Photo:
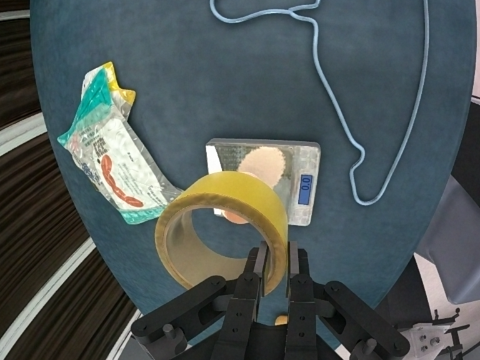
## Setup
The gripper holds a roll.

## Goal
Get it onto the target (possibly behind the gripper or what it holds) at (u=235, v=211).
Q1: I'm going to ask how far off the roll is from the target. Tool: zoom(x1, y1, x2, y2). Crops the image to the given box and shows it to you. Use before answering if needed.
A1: zoom(150, 120, 310, 280)
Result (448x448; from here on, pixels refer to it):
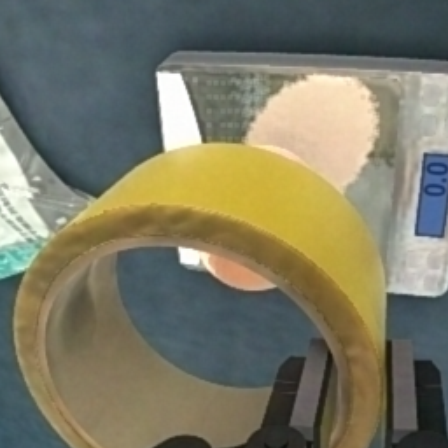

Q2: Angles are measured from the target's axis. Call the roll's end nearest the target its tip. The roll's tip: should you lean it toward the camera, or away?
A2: toward

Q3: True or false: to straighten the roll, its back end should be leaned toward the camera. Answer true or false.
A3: false
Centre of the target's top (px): (240, 256)
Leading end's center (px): (230, 291)
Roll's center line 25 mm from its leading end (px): (210, 331)
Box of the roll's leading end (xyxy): [88, 143, 385, 410]
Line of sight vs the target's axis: 41.8°
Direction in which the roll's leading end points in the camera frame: [0.20, -0.31, 0.93]
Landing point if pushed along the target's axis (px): (242, 263)
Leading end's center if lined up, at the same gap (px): (227, 283)
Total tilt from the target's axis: 12.7°
